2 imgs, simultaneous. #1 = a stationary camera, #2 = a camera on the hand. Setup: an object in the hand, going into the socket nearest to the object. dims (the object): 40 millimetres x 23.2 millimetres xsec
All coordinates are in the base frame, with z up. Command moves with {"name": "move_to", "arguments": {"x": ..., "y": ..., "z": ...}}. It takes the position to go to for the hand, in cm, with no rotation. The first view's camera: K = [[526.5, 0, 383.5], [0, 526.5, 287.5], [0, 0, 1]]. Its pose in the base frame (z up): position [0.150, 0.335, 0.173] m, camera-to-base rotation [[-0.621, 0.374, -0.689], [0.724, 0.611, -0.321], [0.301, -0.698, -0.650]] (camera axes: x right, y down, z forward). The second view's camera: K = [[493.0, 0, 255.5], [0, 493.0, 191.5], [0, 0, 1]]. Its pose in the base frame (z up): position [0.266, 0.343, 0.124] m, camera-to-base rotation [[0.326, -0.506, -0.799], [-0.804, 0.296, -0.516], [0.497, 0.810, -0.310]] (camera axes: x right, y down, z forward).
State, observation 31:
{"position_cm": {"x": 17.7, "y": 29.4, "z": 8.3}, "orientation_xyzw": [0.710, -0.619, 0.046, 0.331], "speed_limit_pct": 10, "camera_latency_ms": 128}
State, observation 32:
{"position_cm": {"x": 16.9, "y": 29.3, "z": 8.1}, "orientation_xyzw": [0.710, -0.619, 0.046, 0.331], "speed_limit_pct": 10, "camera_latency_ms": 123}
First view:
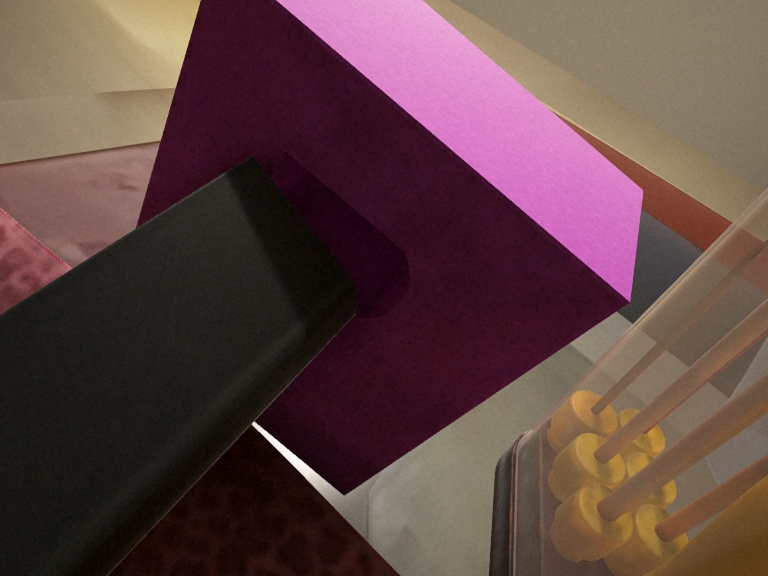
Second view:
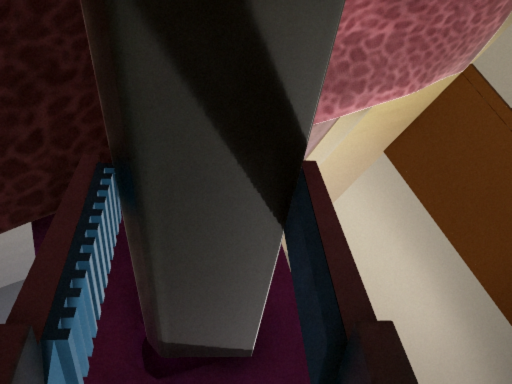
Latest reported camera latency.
123 ms
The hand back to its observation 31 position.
{"name": "move_to", "arguments": {"x": 17.7, "y": 29.4, "z": 8.3}}
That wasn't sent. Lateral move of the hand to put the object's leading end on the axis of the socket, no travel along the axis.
{"name": "move_to", "arguments": {"x": 16.8, "y": 29.9, "z": 8.1}}
